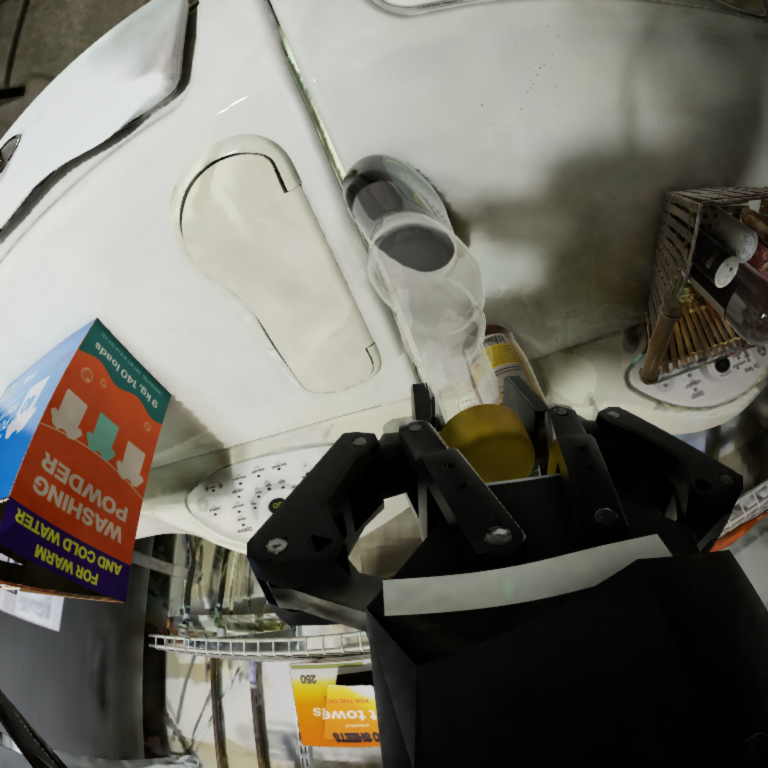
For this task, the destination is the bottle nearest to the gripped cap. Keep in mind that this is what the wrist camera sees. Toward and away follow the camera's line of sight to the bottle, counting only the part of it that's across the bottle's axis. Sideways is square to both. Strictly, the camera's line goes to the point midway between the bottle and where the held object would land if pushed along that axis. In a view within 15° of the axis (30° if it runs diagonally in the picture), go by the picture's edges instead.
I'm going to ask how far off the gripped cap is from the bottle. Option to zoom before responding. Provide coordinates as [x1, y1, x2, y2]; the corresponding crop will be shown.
[380, 360, 560, 540]
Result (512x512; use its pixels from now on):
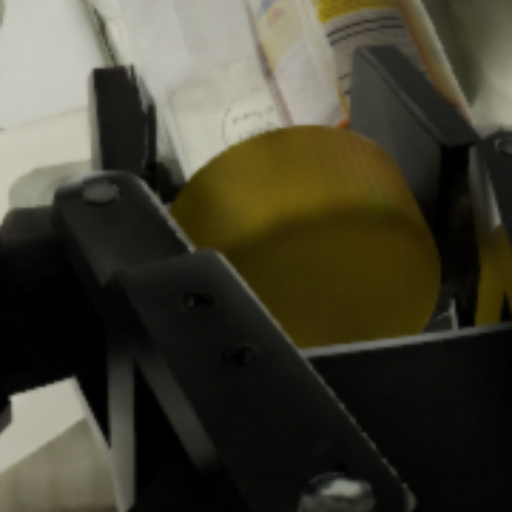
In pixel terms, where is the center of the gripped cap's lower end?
(286, 229)
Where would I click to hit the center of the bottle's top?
(245, 106)
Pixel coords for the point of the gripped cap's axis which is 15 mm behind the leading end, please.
(312, 304)
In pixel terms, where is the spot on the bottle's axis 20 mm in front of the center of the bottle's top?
(282, 223)
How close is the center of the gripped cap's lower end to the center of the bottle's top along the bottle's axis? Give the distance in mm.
17.4 mm
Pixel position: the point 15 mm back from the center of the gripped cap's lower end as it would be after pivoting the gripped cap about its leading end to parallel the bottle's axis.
(315, 324)
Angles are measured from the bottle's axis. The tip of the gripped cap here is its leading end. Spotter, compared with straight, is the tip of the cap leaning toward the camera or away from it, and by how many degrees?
Away from the camera, 17.5°
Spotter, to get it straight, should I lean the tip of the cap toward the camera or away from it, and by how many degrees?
Toward the camera, 17.5°
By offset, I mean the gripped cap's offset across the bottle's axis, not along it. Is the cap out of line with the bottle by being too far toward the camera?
No
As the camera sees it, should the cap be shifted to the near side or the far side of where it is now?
the near side
